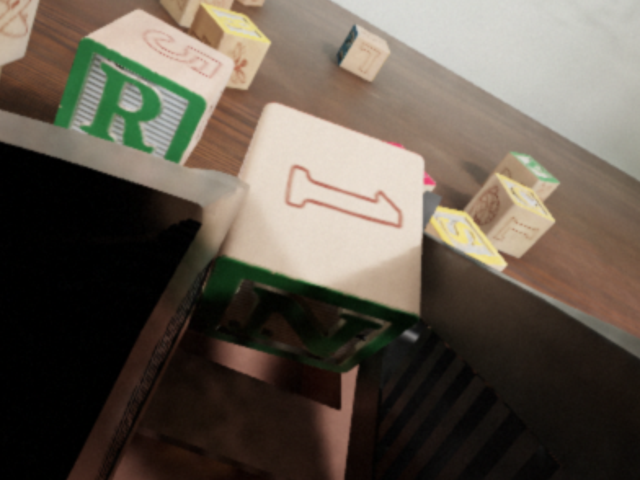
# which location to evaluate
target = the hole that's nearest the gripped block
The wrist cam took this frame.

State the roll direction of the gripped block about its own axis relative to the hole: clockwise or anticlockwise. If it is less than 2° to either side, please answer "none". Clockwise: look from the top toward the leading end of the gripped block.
Anticlockwise

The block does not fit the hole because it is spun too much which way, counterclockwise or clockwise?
counterclockwise

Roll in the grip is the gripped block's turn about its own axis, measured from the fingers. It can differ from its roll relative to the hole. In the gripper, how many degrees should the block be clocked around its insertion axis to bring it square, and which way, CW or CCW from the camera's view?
3° CW

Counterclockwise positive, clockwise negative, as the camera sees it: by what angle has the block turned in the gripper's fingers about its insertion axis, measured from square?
3°

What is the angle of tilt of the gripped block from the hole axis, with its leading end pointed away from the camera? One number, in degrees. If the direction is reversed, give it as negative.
23

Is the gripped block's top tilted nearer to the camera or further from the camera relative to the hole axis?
Nearer

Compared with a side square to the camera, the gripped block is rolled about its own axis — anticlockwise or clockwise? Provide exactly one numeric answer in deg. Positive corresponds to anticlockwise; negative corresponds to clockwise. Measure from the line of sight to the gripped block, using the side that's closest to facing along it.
20

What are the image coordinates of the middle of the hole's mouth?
[266, 301]

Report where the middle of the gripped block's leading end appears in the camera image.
[284, 277]

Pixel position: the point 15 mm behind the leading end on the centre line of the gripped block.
[308, 242]

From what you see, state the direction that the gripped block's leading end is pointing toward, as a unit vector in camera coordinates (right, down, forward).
[-0.33, 0.57, 0.75]

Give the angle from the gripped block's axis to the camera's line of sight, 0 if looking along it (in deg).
29

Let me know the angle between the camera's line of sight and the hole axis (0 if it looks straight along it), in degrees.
48

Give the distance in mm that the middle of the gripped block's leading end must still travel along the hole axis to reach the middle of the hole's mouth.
8 mm

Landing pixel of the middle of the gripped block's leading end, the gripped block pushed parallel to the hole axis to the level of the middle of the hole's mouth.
[266, 304]
